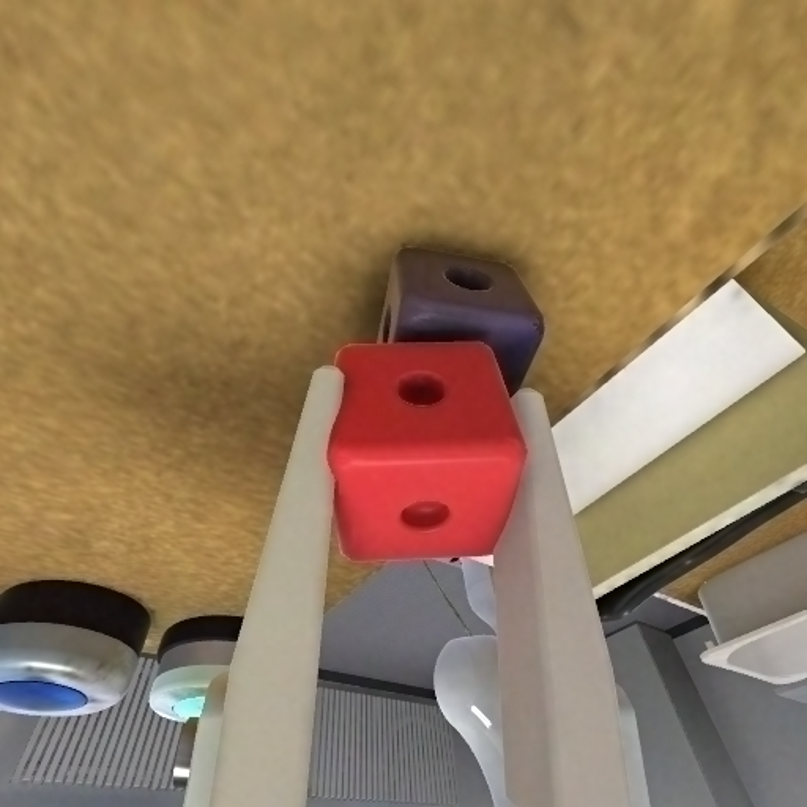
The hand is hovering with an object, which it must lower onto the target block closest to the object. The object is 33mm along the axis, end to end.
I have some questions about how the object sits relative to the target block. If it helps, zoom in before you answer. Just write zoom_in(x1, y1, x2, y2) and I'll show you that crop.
zoom_in(220, 260, 590, 630)
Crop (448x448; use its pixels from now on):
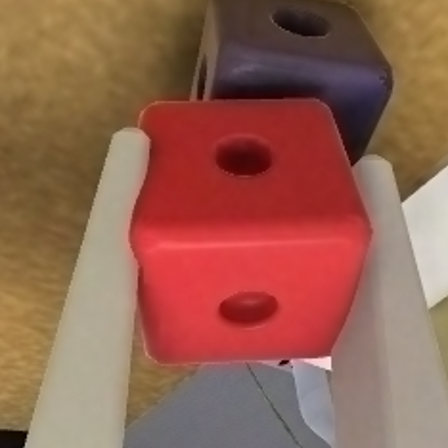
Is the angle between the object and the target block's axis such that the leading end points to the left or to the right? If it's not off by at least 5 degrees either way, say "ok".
ok
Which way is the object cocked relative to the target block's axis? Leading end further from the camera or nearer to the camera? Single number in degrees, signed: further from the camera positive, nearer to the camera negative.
-1
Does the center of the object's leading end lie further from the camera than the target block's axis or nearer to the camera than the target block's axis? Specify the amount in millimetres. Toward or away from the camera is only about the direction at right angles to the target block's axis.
0.7 mm further
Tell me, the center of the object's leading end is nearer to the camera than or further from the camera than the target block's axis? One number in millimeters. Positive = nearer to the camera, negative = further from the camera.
-0.7
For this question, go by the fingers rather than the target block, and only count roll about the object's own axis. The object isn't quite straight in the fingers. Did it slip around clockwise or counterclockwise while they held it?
It slipped around counterclockwise, 9 degrees.
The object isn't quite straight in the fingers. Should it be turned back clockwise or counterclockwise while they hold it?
It should be turned back clockwise, 9 degrees.
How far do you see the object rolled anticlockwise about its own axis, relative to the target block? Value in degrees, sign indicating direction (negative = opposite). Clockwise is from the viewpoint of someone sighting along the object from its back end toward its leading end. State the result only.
+11
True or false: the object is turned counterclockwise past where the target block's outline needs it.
True
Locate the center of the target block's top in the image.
x=290, y=140
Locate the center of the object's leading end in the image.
x=232, y=165
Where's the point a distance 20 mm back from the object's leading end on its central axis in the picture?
x=241, y=243
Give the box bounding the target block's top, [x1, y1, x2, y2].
[193, 53, 401, 208]
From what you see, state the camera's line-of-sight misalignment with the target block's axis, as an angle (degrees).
39
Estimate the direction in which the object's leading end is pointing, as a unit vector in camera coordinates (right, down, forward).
[-0.06, -0.66, 0.75]
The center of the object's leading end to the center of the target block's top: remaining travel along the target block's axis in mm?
3.6 mm
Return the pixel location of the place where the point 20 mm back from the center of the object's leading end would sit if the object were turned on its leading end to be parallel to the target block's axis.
x=241, y=242
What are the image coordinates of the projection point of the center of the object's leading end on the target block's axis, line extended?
x=293, y=151
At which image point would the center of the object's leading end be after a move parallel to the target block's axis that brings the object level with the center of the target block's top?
x=231, y=154
